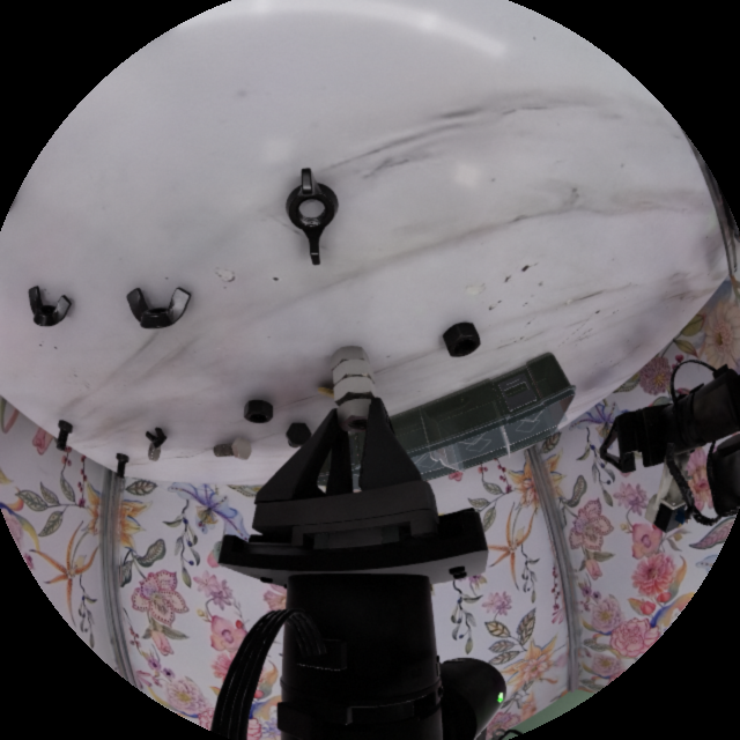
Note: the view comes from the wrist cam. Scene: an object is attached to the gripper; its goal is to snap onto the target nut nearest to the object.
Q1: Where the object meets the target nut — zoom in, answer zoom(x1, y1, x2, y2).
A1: zoom(300, 360, 420, 480)
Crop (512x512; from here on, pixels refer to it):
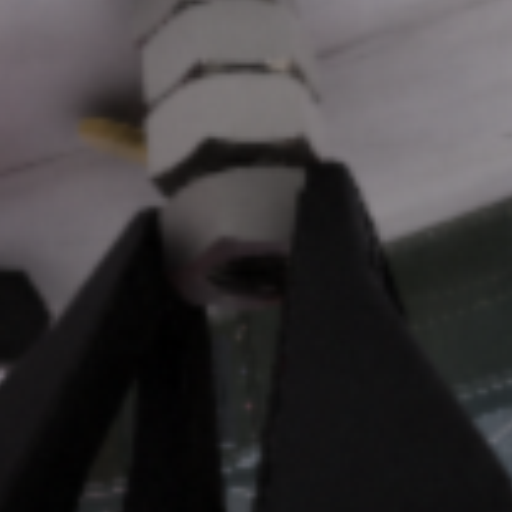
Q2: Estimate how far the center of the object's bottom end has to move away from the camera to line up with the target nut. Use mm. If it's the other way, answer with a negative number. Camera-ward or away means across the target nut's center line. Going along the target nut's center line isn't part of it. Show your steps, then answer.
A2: Leading end at [246, 203], target nut at [244, 184]
Gap along the axis ≈ 1.6 mm
Pushed straight on, it lands at [245, 193]
Its miss has a component of 8.8 px away from the camera
Scale that way ≈ 3.06 px/mm
Offset = 8.8 / 3.06 = 2.9 mm
Answer: -2.9
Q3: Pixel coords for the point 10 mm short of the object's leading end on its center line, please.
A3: [255, 266]
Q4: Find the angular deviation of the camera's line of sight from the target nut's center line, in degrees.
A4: 64°
